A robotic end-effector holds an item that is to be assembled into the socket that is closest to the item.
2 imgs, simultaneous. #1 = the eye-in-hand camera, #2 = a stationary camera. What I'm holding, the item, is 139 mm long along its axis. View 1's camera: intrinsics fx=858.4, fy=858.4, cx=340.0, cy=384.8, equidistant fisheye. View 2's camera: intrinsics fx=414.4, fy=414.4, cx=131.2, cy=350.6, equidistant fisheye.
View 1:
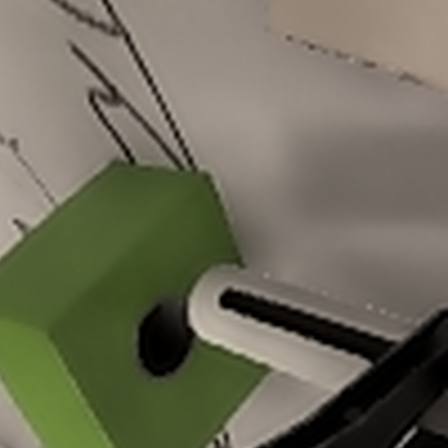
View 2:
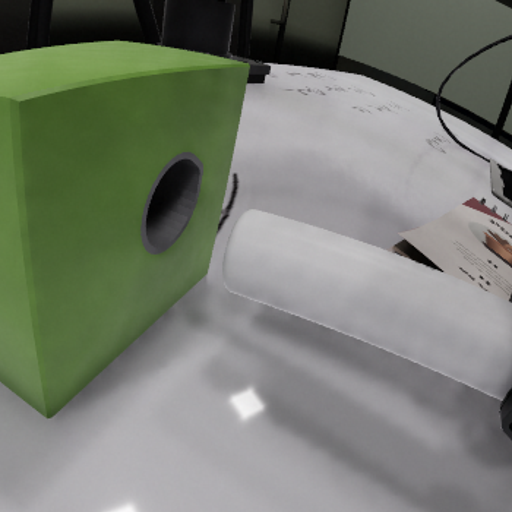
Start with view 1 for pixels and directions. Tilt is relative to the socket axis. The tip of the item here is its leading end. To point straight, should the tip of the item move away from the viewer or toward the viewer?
toward

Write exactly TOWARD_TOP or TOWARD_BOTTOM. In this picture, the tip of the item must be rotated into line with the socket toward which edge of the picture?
TOWARD_BOTTOM

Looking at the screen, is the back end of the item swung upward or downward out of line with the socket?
downward

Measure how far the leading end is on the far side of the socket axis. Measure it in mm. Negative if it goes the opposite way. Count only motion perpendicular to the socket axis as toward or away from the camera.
0
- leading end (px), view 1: (215, 301)
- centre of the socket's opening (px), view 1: (165, 337)
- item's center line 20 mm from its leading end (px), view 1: (281, 324)
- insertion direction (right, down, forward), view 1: [-0.83, -0.23, 0.50]
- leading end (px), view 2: (236, 249)
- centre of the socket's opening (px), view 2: (174, 202)
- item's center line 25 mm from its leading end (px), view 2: (359, 289)
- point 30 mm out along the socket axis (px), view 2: (328, 272)
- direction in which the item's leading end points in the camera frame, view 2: [-0.83, -0.36, 0.44]
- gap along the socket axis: 12 mm
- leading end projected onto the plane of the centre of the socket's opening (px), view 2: (187, 226)
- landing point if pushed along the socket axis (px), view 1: (177, 292)

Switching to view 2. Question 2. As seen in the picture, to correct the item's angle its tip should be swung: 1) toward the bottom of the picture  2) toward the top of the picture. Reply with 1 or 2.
2

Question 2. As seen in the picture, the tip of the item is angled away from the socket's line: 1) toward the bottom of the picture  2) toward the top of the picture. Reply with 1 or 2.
1
